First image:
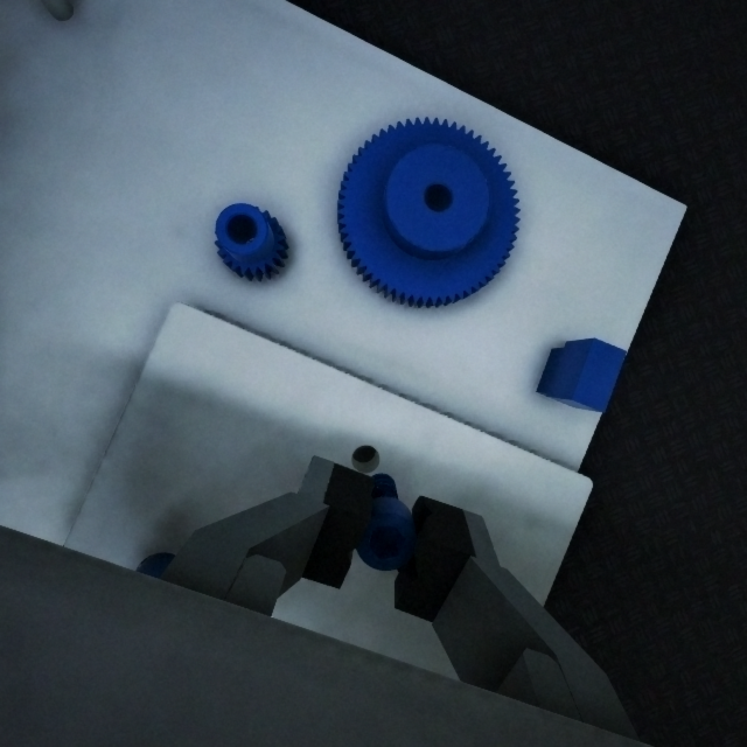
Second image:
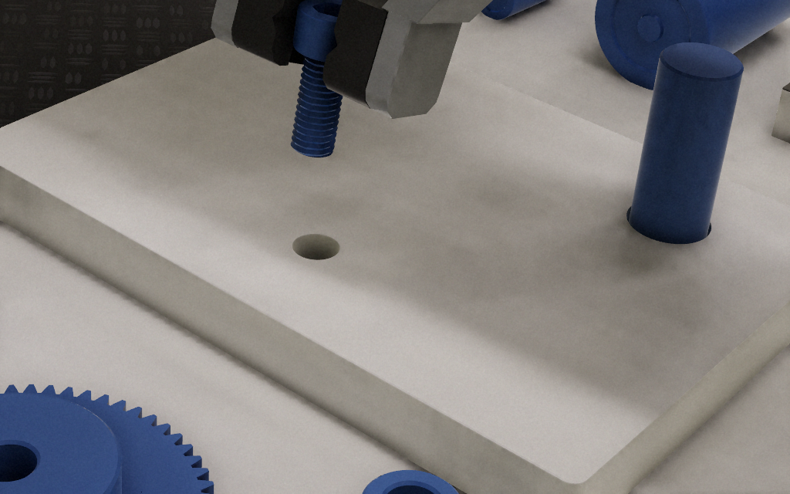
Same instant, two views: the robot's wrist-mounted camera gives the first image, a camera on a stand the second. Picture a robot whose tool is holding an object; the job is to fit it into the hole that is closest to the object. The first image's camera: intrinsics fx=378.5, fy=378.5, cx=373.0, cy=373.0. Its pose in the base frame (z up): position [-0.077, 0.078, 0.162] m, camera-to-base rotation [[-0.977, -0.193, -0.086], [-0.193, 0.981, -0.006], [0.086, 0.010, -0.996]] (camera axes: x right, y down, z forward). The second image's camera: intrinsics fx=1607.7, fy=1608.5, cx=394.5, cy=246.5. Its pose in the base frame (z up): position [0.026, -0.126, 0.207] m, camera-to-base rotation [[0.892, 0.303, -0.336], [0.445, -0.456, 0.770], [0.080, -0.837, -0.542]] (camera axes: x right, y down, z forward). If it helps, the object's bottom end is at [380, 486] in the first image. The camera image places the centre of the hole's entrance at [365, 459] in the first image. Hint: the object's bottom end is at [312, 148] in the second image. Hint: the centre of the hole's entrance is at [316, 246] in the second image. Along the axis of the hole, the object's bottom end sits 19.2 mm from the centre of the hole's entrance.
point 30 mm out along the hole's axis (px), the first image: [373, 488]
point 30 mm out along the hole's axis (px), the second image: [324, 107]
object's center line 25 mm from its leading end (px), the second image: [331, 23]
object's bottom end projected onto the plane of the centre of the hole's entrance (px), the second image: [306, 235]
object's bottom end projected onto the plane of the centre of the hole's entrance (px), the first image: [374, 468]
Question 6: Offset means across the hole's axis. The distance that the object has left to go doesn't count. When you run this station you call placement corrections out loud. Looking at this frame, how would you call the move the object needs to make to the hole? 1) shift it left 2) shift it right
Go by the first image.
1
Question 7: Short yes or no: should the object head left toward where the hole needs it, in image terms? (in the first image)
Yes
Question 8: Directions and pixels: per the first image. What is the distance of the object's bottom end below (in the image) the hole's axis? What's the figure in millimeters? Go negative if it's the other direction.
3.1
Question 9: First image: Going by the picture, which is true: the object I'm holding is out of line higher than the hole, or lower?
lower
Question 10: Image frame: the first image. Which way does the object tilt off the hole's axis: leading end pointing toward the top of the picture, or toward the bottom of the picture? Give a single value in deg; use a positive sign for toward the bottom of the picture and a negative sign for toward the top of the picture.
-6
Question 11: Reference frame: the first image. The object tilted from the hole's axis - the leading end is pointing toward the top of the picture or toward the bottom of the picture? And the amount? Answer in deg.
up, 6 degrees
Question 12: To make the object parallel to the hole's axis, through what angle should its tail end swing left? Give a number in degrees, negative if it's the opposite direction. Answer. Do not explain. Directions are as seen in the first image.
-4
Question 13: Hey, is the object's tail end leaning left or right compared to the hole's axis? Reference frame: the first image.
left
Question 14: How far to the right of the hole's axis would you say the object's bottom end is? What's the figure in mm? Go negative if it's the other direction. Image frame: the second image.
-1.9
